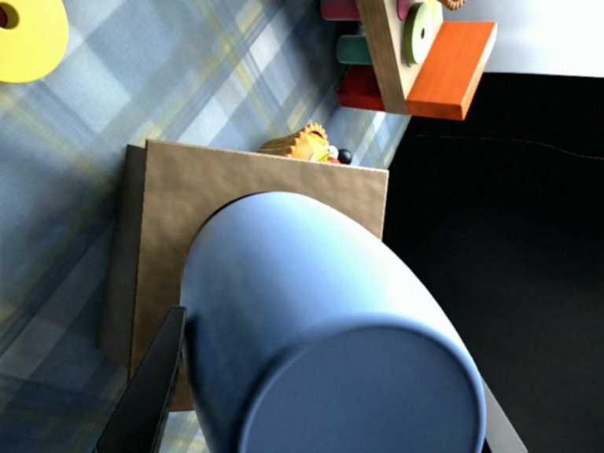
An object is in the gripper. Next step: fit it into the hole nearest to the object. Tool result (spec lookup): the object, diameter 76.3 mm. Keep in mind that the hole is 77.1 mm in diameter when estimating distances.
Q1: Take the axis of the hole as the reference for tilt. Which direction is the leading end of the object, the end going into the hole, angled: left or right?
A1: right

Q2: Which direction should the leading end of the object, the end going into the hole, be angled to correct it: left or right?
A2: left

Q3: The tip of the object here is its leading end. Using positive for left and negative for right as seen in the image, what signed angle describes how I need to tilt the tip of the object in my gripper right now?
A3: 6°

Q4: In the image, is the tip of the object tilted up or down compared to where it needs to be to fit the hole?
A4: up
